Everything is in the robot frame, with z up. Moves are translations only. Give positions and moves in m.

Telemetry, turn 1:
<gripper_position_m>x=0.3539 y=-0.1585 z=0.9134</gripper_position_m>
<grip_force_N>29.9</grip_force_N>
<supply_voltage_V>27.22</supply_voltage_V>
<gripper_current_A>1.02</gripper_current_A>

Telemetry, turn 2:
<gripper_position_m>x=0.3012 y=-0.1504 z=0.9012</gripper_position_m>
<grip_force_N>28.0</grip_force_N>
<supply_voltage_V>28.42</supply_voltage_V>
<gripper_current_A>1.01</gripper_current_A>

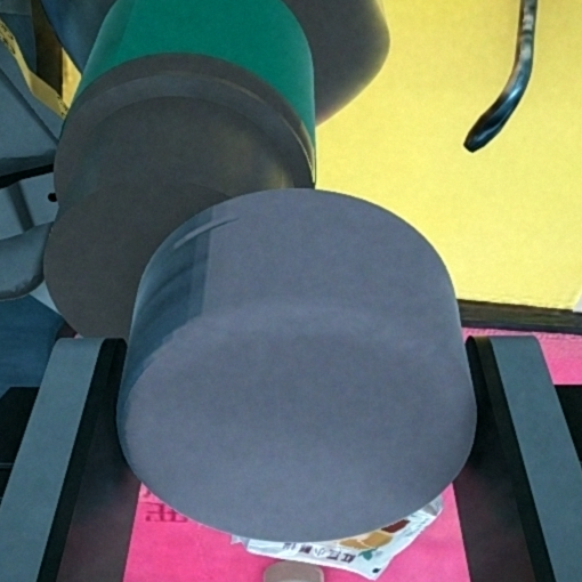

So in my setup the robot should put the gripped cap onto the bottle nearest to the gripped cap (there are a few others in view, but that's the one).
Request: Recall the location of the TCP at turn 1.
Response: x=0.3539 y=-0.1585 z=0.9134
